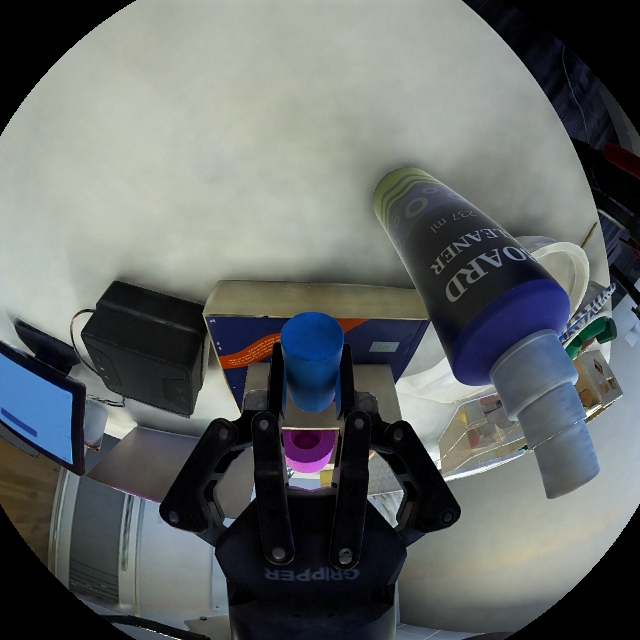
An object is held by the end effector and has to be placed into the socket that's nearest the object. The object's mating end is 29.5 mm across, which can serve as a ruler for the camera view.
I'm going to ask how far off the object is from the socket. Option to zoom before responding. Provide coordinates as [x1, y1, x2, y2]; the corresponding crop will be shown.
[190, 270, 410, 490]
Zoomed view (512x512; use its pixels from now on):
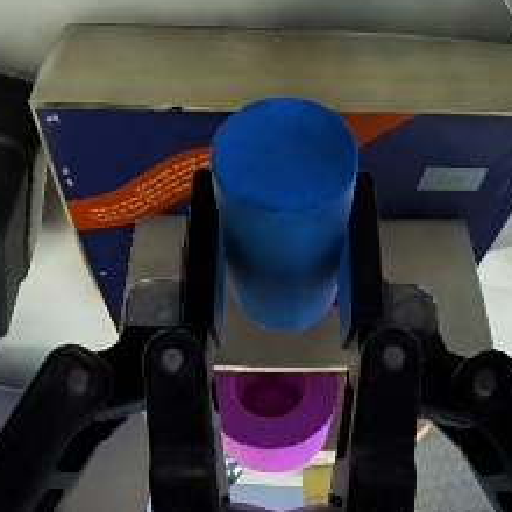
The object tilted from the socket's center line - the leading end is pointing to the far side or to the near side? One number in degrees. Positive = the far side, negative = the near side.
3
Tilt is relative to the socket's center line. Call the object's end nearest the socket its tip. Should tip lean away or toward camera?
toward
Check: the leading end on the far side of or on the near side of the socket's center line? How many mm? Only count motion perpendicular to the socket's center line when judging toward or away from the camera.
4.9 mm to the near side
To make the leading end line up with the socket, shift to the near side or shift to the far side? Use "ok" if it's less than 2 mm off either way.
Far side
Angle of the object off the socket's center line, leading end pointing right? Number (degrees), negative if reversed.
1
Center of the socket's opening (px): [270, 383]
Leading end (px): [284, 282]
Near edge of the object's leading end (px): [286, 332]
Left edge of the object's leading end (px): [231, 283]
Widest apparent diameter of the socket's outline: 72 px
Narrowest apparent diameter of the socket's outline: 66 px
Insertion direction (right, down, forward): [-0.03, 0.70, 0.71]
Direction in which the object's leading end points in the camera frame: [-0.02, 0.66, 0.75]
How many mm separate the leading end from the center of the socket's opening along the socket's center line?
Can't tell exactly from this far: roughly 92 to 119 mm. A closer look would help.
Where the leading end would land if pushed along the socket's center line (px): [283, 394]
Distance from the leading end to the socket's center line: 7.5 mm
